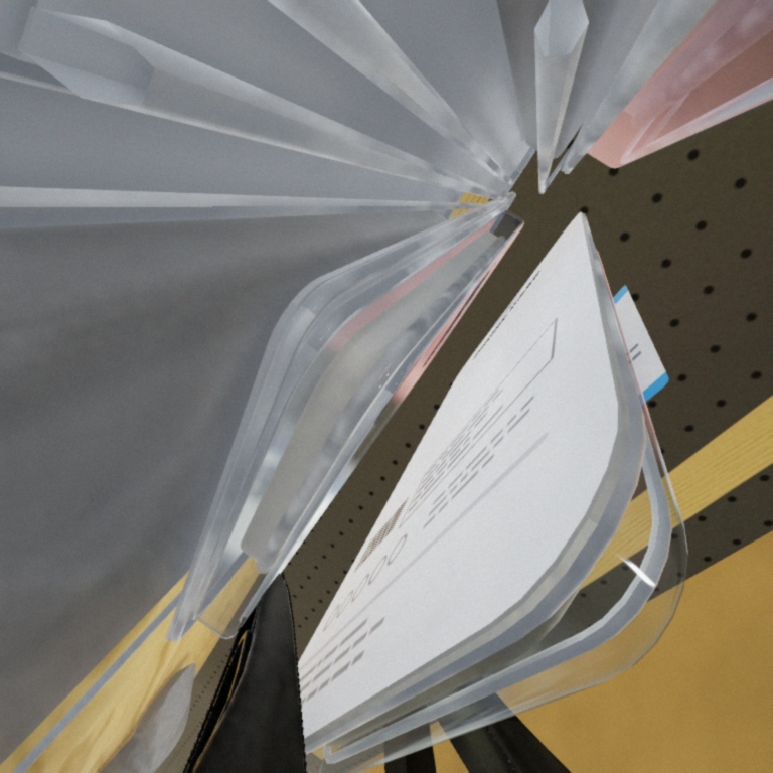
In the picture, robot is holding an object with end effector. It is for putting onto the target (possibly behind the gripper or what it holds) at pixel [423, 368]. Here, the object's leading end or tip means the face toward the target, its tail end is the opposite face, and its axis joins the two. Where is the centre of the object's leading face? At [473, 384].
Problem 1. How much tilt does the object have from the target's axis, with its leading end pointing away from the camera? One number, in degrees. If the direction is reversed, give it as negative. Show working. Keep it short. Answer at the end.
If it were straight, the object would be seen about 96° from end-on
It's seen about 96° from end-on
Its tail end leans 96 - 96 = 0°
=> 0
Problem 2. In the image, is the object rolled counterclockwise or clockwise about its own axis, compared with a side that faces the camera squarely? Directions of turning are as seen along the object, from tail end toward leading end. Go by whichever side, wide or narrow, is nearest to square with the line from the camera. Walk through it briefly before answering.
Across its leading end, its midline runs from [401, 475] to [587, 240]
Square to the camera, that would run from [385, 509] to [570, 246]
So it's rolled about 28° counterclockwise
=> counterclockwise
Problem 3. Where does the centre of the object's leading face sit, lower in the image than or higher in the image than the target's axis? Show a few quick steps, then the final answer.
Leading end at [473, 384], target at [423, 368]
Gap along the axis ≈ 16.8 mm
Pushed straight on, it lands at [431, 356]
Its miss has a component of 14.9 px up in the image
Scale that way ≈ 2.9 px/mm
Offset = 14.9 / 2.9 = 5.1 mm
=> higher
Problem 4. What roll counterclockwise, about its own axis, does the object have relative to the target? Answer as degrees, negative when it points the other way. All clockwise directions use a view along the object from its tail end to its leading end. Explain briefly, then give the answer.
Across its leading end, its midline runs from [401, 475] to [587, 240]
Matched to the target, that would run from [402, 475] to [587, 240]
So it's rolled about 0°
=> 0
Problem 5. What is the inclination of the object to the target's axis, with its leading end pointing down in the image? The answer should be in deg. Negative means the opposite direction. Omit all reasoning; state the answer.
0
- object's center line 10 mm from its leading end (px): [498, 401]
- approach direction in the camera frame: [-0.82, -0.57, 0.06]
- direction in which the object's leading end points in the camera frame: [-0.82, -0.57, 0.07]
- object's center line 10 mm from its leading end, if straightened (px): [498, 401]
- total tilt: 1 deg
